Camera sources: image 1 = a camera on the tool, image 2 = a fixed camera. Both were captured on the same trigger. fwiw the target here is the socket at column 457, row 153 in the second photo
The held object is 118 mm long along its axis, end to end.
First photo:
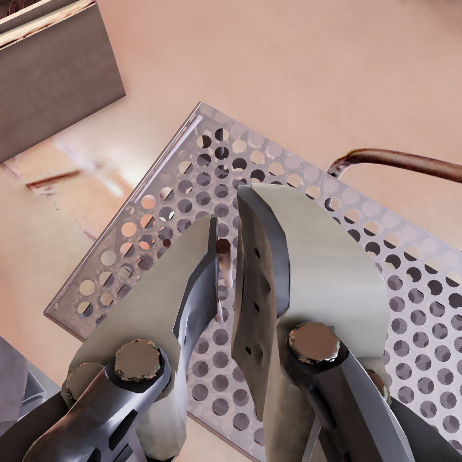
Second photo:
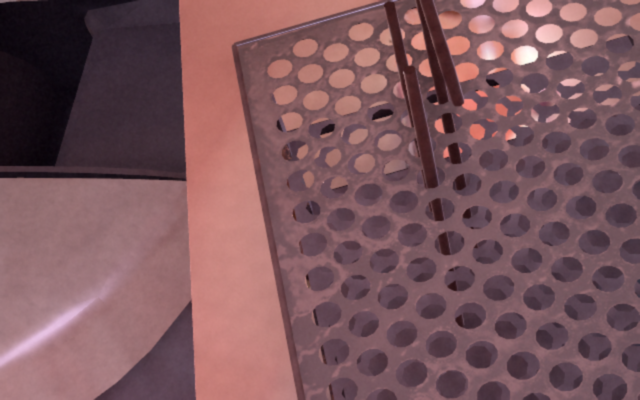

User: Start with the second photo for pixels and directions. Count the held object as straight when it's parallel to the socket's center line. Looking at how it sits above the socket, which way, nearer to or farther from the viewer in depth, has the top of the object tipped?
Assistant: Toward the viewer
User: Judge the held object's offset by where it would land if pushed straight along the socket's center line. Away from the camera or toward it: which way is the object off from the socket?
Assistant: toward
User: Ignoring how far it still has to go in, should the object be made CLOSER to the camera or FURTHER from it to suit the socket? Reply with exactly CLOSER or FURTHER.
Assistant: FURTHER
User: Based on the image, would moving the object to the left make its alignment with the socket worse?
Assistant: No
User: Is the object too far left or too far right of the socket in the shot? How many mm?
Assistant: Right, 2.9 mm
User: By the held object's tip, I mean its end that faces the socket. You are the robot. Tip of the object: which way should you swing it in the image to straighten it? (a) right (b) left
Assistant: b
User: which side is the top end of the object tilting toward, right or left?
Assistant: left
